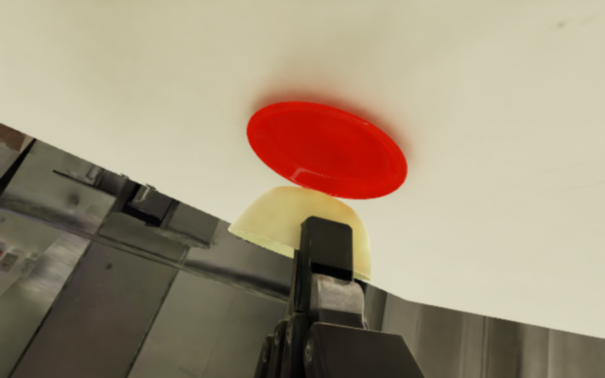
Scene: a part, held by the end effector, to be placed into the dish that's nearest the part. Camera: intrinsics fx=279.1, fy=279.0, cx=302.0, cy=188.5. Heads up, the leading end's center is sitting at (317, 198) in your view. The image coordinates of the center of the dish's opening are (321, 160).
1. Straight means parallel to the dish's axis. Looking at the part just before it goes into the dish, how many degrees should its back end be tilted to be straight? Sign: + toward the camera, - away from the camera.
+5°
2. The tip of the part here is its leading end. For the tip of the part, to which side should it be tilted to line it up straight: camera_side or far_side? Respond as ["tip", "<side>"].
["tip", "far_side"]
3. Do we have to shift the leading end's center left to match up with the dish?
yes
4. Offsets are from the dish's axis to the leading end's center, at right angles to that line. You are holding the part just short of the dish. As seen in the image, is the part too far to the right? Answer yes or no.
Yes
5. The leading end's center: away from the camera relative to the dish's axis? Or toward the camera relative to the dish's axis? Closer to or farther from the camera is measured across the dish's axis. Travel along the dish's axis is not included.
away
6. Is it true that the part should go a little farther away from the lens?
No
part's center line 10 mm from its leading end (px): (312, 214)
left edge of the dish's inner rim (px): (252, 138)
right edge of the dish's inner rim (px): (391, 183)
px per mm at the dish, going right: 1.7
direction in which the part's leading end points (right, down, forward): [0.32, -0.90, 0.28]
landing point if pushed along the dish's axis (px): (328, 165)
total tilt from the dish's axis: 5°
